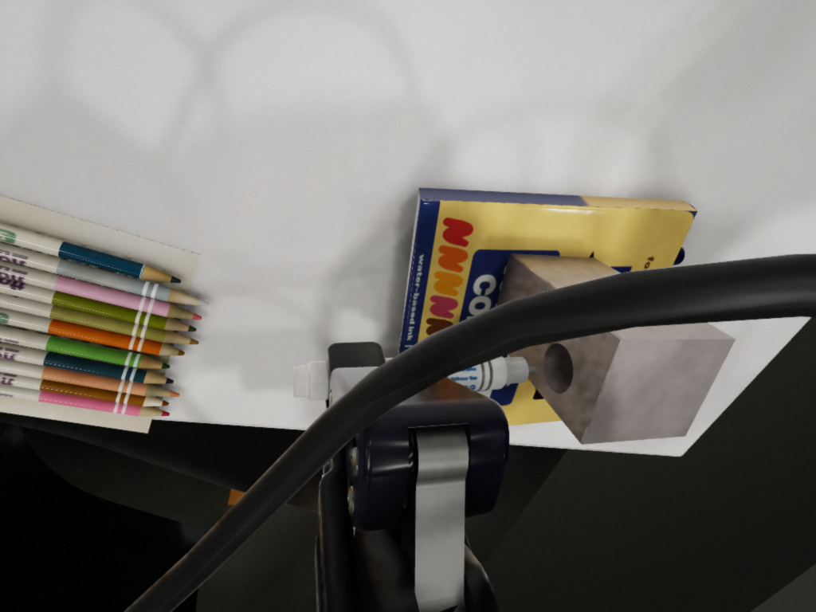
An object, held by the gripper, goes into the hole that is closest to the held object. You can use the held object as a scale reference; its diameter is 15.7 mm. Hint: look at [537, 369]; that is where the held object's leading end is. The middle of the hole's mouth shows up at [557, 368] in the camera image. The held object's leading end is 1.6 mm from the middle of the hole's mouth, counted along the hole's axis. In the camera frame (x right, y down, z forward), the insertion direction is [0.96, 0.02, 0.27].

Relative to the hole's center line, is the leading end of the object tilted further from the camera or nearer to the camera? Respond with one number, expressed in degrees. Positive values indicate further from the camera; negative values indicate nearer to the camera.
0
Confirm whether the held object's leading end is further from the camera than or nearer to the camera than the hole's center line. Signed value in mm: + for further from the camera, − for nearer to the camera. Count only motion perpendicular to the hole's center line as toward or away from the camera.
+13.1
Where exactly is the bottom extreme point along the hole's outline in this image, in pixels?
[559, 393]
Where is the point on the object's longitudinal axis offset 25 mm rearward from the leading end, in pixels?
[487, 371]
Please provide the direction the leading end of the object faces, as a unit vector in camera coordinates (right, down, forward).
[0.96, -0.01, 0.28]
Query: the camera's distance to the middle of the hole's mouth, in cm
20.1 cm
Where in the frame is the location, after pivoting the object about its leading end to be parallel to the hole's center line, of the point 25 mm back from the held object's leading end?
[487, 370]
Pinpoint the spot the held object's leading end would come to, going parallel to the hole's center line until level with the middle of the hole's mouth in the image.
[540, 368]
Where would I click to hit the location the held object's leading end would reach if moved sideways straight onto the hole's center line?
[554, 368]
